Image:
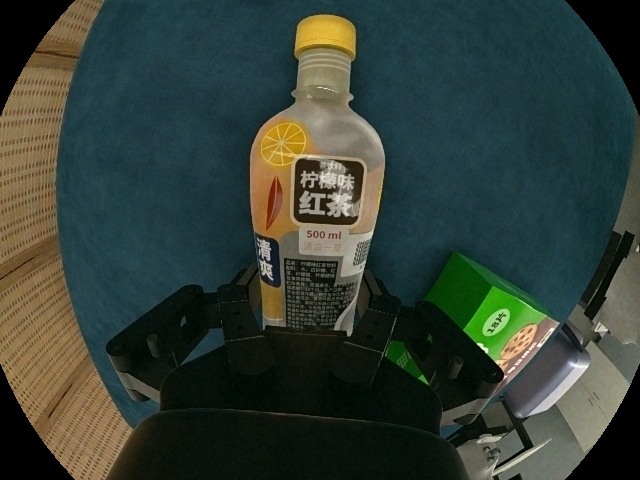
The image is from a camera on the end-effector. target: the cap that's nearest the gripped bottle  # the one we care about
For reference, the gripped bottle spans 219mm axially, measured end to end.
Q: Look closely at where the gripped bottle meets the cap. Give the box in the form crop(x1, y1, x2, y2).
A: crop(200, 10, 450, 260)
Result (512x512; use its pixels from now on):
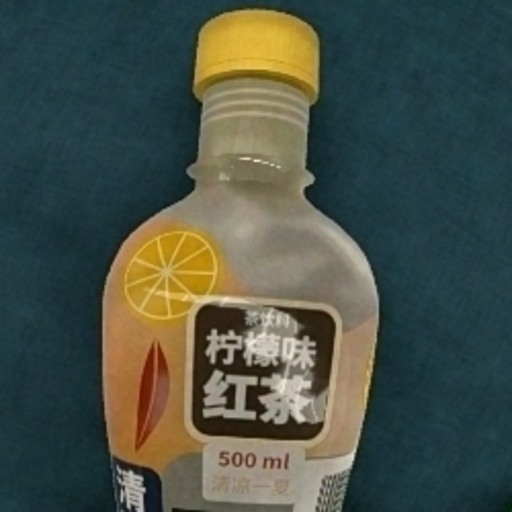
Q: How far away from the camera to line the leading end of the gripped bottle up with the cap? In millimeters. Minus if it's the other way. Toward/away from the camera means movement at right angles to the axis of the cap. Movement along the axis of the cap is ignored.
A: 1.7
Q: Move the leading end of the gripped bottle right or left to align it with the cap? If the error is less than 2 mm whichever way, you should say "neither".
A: neither
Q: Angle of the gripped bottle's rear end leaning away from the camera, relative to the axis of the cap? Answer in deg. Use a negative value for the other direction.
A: -1
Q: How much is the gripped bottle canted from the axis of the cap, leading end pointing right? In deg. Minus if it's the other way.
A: 1
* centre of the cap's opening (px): (255, 94)
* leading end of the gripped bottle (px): (256, 100)
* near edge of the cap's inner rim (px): (256, 73)
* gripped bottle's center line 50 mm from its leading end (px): (242, 291)
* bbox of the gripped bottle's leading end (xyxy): [203, 78, 309, 118]
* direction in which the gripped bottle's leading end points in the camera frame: [0.07, -0.94, -0.34]
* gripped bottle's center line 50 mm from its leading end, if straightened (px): (246, 291)
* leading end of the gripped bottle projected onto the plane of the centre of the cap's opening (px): (256, 92)
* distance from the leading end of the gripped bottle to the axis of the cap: 1.7 mm
